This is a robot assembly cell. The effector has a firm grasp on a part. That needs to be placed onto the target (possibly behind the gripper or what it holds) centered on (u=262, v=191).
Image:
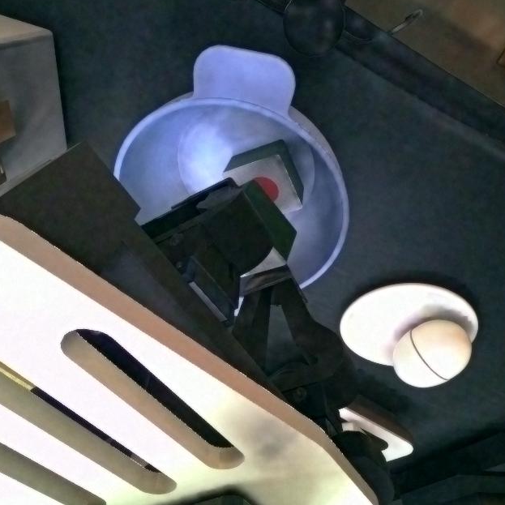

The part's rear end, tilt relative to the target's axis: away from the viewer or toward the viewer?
away

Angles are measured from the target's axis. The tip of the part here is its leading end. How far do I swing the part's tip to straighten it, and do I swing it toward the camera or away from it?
8°, away from the camera

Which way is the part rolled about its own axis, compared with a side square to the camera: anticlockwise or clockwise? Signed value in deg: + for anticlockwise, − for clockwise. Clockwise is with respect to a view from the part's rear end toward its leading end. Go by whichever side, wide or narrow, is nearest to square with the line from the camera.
-30

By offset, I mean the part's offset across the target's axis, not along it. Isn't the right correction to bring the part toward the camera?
Yes

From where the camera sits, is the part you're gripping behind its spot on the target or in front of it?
Behind

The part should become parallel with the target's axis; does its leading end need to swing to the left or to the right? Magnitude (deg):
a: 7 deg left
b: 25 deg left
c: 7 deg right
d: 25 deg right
a

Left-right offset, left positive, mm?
1.2 mm

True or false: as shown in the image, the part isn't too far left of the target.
False

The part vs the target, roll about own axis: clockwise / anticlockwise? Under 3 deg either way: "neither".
anticlockwise
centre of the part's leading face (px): (251,217)
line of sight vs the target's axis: 33 deg
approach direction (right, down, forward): [0.14, -0.54, 0.83]
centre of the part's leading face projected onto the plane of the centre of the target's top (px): (258,196)
